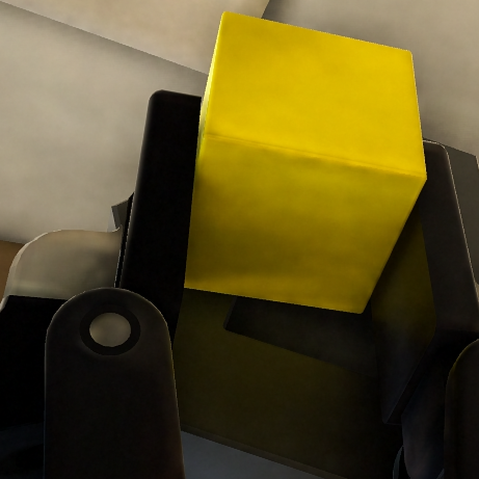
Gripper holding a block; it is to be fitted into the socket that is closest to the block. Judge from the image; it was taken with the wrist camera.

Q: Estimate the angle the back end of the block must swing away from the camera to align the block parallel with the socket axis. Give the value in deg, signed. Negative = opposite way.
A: 2
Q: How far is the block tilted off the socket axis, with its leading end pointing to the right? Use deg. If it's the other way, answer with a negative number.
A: 0
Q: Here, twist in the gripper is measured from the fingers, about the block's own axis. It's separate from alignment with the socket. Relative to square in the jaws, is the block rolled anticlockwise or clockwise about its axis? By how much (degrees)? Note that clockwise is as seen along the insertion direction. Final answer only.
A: 3° clockwise
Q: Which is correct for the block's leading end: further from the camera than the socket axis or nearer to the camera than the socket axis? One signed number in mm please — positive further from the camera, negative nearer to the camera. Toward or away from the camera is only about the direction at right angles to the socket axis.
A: 0.5
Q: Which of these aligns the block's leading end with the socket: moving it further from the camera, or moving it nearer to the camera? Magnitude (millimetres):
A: 0.5 mm nearer
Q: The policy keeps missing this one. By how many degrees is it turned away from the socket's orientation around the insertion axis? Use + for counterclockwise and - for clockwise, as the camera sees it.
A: 12°
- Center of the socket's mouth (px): [347, 285]
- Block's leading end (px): [273, 230]
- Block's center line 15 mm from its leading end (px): [295, 162]
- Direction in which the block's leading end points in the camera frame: [-0.27, 0.71, 0.65]
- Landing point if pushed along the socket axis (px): [266, 250]
